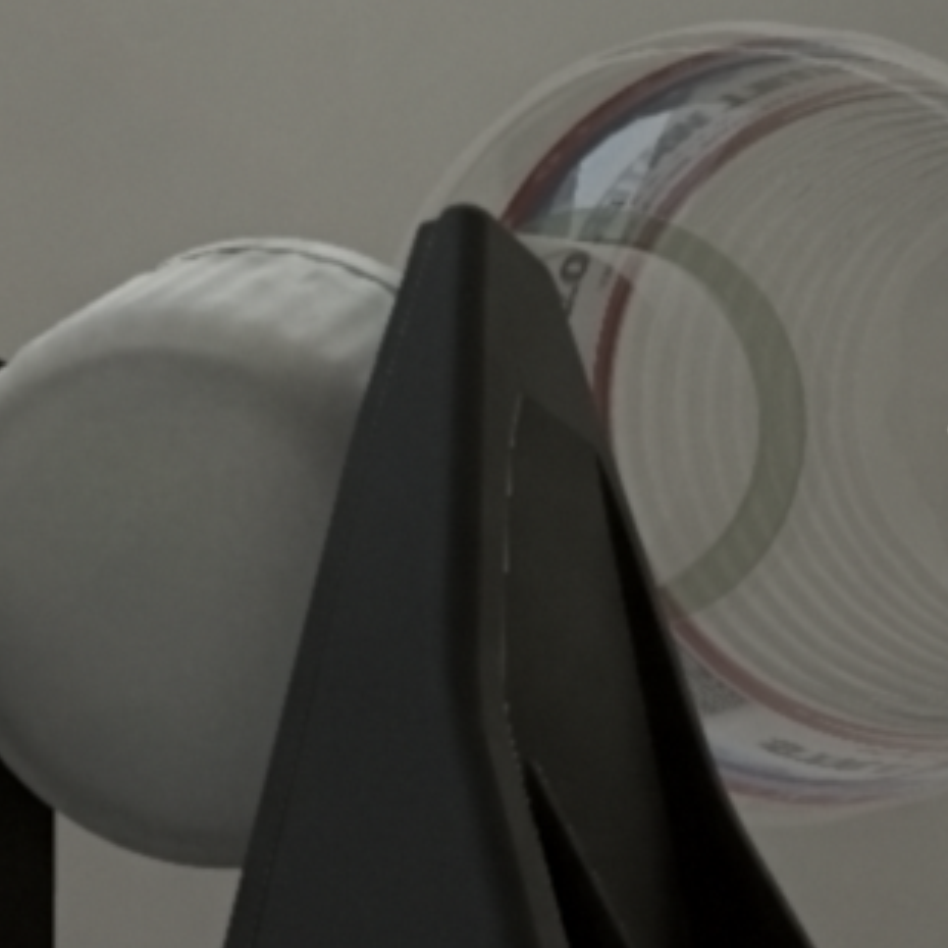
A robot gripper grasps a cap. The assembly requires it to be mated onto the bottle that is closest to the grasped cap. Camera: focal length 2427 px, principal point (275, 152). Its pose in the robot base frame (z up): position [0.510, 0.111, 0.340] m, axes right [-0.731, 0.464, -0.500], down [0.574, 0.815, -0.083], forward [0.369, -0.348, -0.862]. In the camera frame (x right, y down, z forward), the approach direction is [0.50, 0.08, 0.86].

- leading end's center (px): (284, 505)
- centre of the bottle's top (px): (592, 419)
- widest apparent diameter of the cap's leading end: 544 px
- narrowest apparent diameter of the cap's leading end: 491 px
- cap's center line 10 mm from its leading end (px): (219, 565)
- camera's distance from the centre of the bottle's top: 17.2 cm
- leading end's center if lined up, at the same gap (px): (248, 429)
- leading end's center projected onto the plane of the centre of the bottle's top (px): (623, 476)
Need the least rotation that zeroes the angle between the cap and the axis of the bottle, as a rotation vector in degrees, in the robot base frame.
[18, 1, 0]
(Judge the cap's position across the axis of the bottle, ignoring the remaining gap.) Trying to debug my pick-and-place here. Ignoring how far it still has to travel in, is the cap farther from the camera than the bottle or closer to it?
Closer
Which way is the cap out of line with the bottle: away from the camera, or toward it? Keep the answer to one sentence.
It is out of line toward the camera.
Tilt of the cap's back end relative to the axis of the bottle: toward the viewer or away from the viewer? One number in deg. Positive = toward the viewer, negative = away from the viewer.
10
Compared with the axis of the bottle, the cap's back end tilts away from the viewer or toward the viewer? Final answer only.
toward
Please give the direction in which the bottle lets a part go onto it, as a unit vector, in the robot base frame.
[0.00, 0.00, -1.00]
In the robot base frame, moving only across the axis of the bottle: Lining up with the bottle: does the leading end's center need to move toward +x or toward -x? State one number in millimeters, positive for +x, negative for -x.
-0.2
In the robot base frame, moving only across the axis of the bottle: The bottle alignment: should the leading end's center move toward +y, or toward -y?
-y
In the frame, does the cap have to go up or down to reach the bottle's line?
It has to go up in the frame.
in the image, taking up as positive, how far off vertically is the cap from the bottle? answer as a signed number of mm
-4.1 mm
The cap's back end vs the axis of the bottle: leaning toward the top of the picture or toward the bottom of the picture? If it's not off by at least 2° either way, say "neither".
down
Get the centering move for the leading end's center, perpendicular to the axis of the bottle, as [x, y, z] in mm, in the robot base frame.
[-0.2, -4.5, 0.0]
